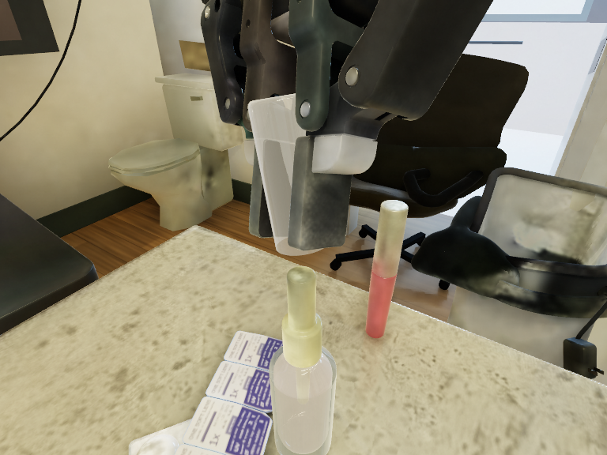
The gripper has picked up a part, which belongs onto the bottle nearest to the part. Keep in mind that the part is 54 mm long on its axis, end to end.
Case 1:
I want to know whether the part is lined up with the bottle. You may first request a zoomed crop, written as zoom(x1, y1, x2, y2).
zoom(230, 160, 410, 340)
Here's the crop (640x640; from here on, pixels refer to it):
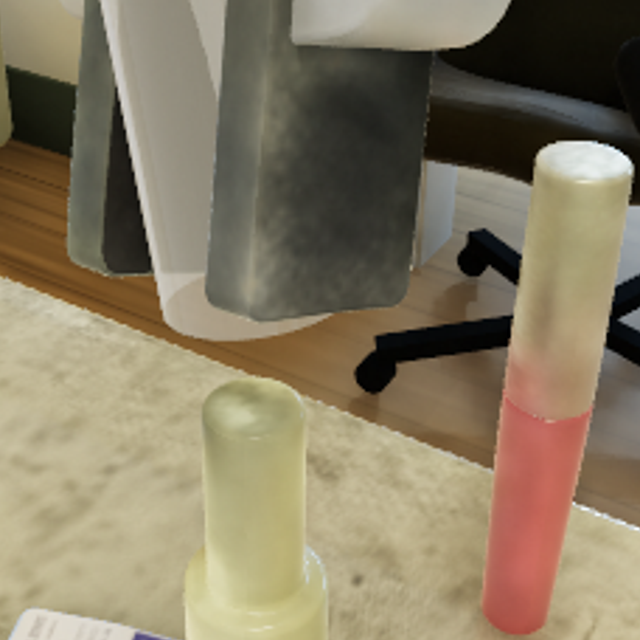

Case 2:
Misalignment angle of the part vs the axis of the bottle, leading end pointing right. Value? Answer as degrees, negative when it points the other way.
8.6

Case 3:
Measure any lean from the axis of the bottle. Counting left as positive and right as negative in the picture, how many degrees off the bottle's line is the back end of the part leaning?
8.6°

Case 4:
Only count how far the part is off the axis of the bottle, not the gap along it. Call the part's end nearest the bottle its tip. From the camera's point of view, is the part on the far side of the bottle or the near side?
The far side

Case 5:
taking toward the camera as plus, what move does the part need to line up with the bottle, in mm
+2.0 mm

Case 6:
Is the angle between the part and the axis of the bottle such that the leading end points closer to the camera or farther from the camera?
closer

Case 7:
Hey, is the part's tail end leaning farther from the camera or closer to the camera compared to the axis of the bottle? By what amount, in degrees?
farther, 10.2 deg
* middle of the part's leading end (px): [258, 297]
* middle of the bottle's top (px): [253, 405]
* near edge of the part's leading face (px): [256, 339]
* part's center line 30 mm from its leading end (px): [213, 26]
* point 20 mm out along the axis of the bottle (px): [252, 255]
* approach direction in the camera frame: [0.00, 0.86, 0.52]
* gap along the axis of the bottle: 13.3 mm
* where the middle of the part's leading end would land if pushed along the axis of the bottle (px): [259, 393]
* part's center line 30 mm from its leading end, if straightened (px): [257, 38]
